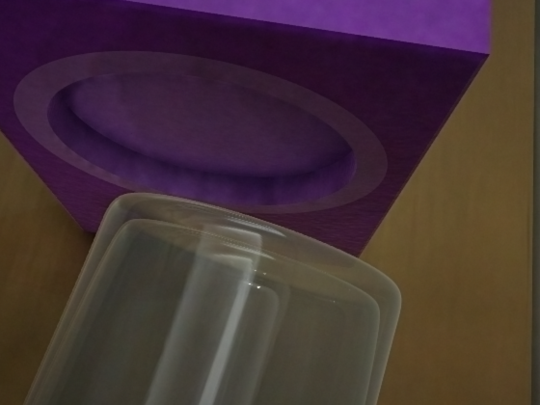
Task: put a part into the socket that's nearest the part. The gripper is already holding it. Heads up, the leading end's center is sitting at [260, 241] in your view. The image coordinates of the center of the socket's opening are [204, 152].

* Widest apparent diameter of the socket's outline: 314 px
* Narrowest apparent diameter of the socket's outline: 120 px
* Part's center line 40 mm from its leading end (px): [208, 395]
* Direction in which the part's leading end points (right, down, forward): [0.30, -0.92, 0.26]
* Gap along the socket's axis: 2.25 cm
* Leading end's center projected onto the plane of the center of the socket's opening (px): [272, 162]
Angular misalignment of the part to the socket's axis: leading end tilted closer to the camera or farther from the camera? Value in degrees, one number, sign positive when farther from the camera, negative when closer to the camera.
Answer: -8
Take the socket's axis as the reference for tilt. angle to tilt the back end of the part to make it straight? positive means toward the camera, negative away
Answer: +8°
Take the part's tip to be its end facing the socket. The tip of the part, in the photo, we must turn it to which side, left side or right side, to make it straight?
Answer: left
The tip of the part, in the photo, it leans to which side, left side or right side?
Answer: right
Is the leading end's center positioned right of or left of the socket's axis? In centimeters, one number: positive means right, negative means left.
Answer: +1.86
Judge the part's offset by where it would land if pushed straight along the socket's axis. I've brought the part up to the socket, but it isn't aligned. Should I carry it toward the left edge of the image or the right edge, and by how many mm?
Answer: The left edge, 18.6 mm
